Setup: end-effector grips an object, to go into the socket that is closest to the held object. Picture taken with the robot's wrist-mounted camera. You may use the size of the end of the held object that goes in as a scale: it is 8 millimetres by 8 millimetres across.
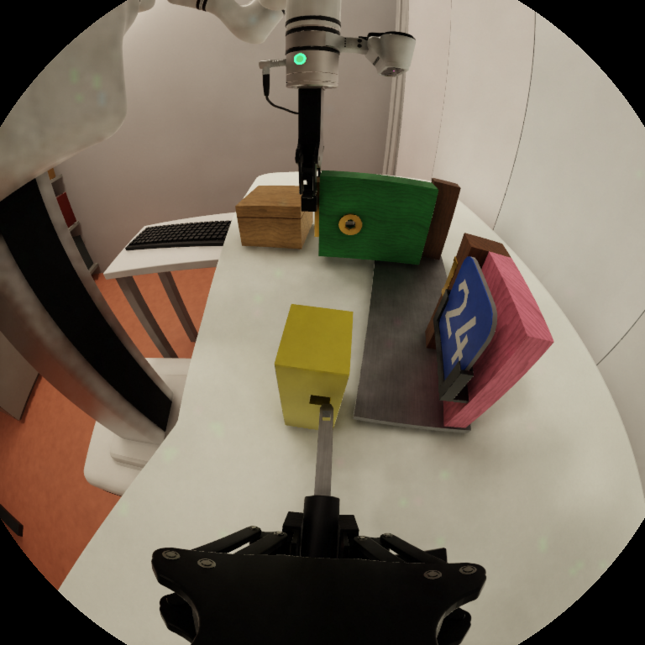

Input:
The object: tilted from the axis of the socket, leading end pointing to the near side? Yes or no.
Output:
No
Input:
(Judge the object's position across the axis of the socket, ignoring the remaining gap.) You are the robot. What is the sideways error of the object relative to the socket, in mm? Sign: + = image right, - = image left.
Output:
+5 mm
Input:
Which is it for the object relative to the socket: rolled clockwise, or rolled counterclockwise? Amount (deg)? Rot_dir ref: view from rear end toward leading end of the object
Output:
Can't tell exactly from this view: somewhere between 26.0 degrees clockwise and 10.0 degrees counterclockwise. A closer look or another angle would help.
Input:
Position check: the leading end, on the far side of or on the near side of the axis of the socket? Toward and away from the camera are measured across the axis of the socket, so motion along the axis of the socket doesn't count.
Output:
Near side
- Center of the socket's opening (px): (319, 400)
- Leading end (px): (326, 405)
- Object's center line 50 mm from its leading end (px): (322, 485)
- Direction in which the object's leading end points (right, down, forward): [0.05, -0.64, 0.77]
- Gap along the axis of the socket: 0.6 cm
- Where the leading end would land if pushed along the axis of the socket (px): (327, 397)
